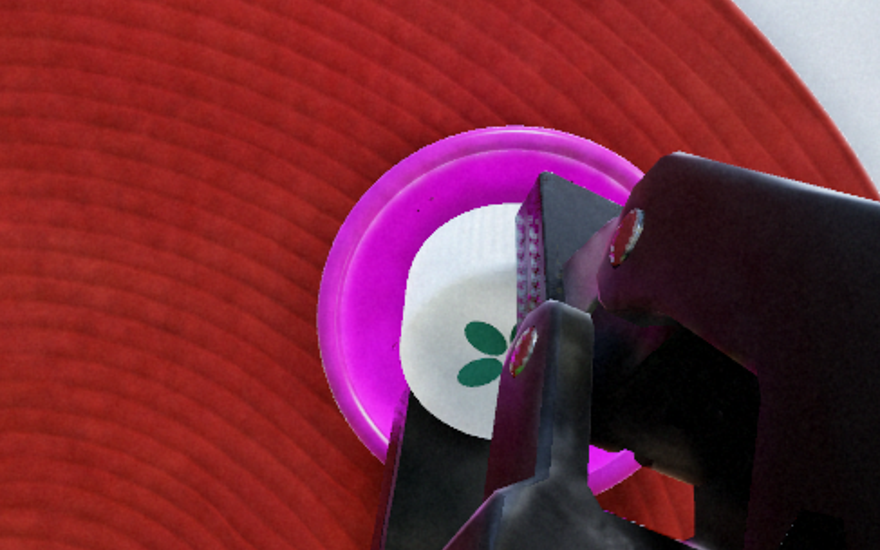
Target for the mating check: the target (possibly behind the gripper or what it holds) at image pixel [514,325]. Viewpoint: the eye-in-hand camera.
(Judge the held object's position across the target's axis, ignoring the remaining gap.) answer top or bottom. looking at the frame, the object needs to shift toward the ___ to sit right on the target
bottom
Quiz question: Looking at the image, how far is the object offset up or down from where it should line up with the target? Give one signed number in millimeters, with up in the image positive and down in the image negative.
+6.3 mm
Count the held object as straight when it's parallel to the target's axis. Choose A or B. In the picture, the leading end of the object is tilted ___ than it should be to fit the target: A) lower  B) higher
B
